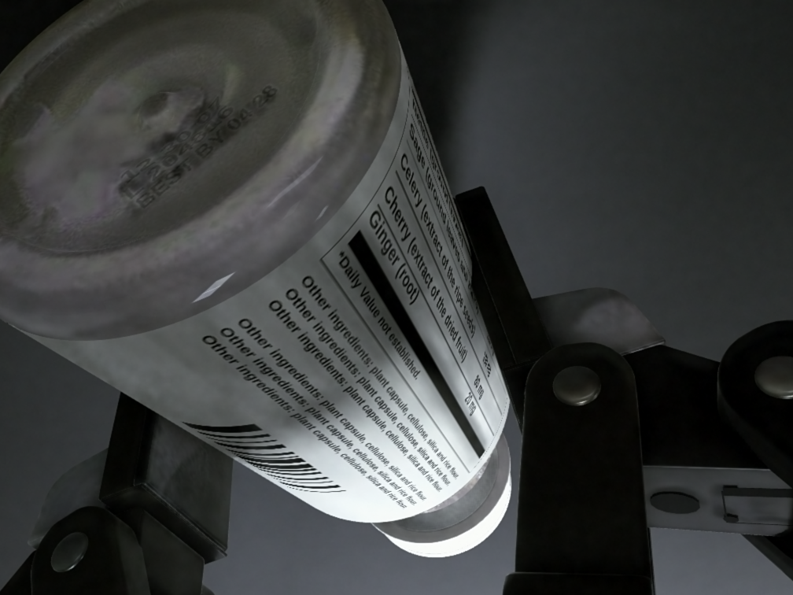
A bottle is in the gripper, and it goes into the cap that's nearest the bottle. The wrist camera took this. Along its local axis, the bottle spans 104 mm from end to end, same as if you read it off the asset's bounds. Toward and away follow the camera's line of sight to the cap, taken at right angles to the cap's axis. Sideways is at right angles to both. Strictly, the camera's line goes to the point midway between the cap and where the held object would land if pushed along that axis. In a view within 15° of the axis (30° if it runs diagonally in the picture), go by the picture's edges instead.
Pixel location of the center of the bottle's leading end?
(417, 434)
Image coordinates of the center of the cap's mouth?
(429, 463)
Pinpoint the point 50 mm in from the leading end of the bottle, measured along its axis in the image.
(340, 336)
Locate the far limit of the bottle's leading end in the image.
(387, 372)
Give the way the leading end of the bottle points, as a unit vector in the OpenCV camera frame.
[0.28, 0.48, 0.83]
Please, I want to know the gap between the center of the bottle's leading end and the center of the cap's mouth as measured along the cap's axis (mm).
22.8 mm
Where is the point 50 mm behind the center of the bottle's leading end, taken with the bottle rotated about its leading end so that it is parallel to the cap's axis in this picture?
(349, 288)
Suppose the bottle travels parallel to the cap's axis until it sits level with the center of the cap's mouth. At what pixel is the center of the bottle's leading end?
(438, 479)
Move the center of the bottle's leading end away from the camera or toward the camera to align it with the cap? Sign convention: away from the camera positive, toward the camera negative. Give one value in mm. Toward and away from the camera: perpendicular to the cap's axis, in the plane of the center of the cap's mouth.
5.1
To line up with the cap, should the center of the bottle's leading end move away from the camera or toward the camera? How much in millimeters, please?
Away, 5.1 mm
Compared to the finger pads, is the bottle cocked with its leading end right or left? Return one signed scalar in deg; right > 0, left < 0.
-0.5
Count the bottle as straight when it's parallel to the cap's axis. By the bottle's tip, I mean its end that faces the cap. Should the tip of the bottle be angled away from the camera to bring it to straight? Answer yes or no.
no
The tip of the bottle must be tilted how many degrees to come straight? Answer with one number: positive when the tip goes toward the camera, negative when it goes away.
+9.8°
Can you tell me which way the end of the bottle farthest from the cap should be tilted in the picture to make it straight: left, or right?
Right
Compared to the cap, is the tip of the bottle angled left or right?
Right.
